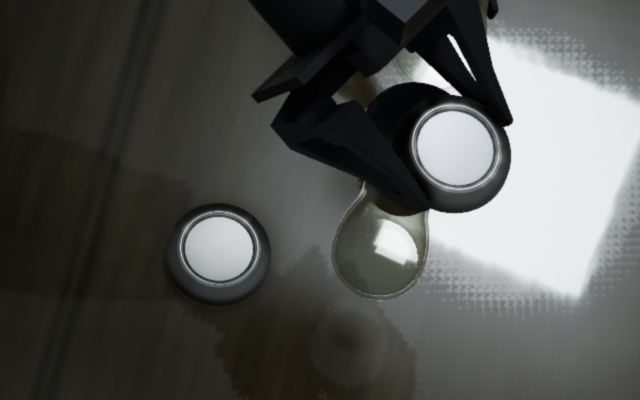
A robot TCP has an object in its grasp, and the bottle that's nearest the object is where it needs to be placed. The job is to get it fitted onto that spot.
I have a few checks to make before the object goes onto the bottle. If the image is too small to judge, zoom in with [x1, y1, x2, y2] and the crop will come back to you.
[250, 0, 590, 340]
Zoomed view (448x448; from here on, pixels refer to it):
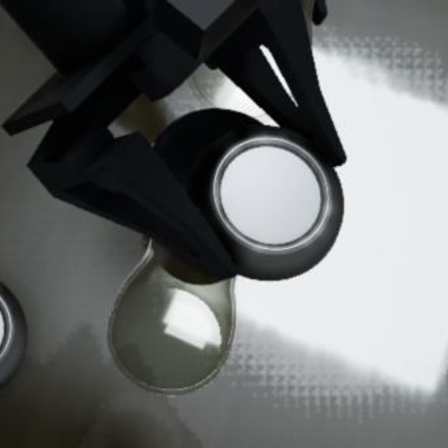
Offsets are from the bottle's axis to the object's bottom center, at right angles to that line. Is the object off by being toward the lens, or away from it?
Toward the lens, 8.8 mm.
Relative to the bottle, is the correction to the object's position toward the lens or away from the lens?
Away from the lens
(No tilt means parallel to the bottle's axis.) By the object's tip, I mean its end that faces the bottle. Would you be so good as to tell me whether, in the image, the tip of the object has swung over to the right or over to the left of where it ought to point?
It has swung 6.7° over to the left.
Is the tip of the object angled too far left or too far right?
Too far left
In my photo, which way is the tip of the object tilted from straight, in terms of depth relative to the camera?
Away from the camera
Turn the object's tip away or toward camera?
toward
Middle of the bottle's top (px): (220, 174)
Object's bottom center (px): (263, 204)
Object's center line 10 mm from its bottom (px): (269, 196)
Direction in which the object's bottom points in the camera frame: [-0.18, 0.29, 0.94]
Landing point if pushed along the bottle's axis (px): (261, 210)
